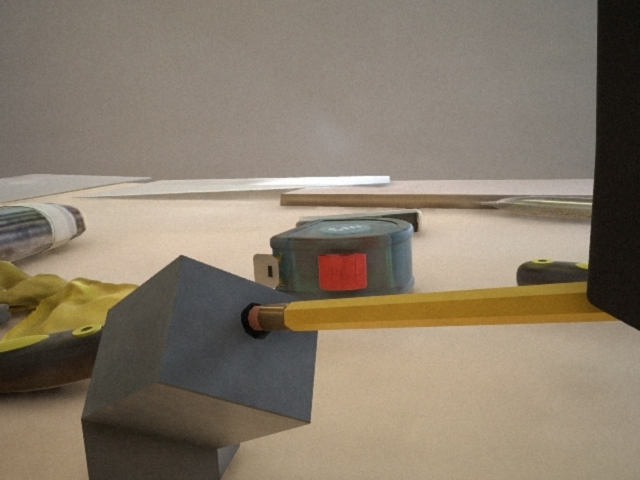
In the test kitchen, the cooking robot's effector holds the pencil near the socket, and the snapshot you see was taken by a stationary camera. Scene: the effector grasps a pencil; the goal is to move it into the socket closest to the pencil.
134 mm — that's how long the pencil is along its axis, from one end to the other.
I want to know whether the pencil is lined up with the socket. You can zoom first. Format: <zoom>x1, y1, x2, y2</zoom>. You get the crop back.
<zoom>210, 250, 330, 370</zoom>
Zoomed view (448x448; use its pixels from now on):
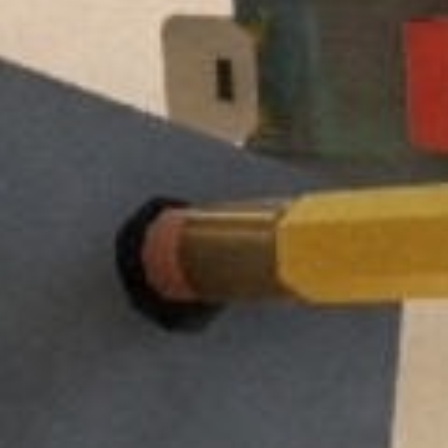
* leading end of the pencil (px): [173, 255]
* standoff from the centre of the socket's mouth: 1.1 mm
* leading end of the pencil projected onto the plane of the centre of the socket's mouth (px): [165, 259]
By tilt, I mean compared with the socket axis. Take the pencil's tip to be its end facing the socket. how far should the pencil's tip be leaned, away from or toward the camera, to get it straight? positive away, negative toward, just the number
+5°
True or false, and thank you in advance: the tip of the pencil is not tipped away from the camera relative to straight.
True
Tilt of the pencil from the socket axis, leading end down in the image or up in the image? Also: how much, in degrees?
17° up
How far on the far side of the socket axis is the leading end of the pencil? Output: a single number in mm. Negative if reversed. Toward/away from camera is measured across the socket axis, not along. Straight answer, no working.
-0.6
